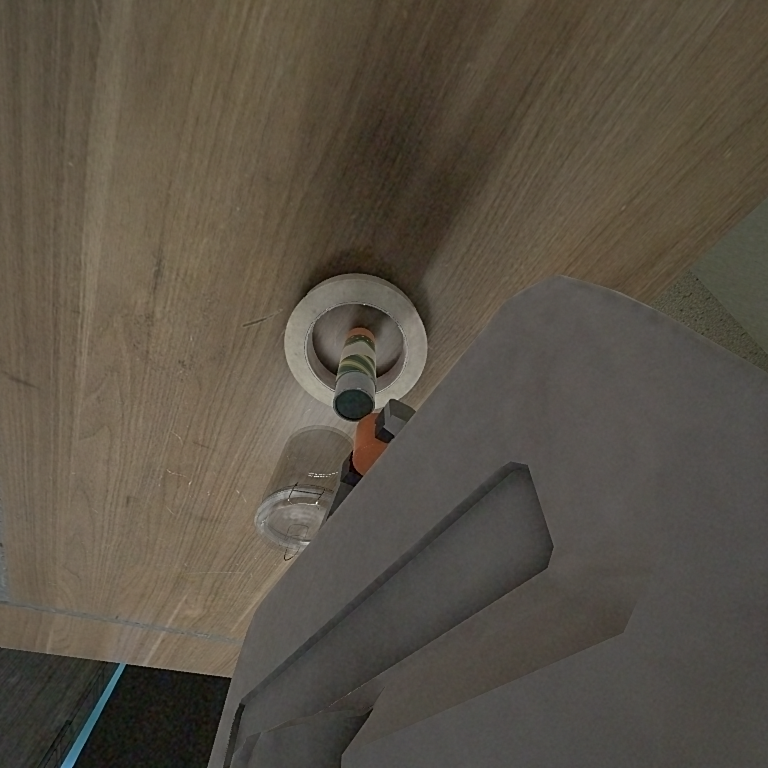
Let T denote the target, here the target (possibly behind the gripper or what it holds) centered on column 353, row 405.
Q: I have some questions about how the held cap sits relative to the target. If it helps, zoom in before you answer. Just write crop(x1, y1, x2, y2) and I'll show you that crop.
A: crop(280, 330, 450, 500)
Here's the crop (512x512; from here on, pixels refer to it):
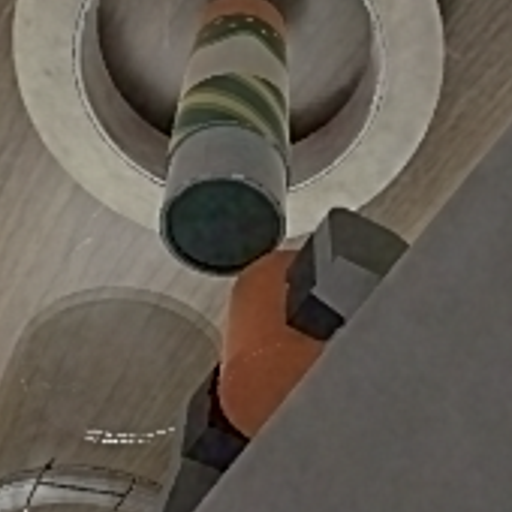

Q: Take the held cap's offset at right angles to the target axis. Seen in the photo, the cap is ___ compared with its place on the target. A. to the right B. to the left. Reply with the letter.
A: A

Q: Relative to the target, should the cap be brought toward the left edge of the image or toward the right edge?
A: It should be brought toward the left edge.

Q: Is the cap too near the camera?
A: No
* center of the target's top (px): (222, 228)
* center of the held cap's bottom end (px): (298, 305)
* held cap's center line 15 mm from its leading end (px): (297, 359)
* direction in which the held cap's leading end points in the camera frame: [0.00, -0.48, 0.88]
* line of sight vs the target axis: 35.2 degrees

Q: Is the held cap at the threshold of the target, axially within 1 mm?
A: no
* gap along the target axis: 7.4 mm
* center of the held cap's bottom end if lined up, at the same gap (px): (220, 251)
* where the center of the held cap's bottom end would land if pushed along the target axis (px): (297, 281)
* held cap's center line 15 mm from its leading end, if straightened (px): (300, 361)
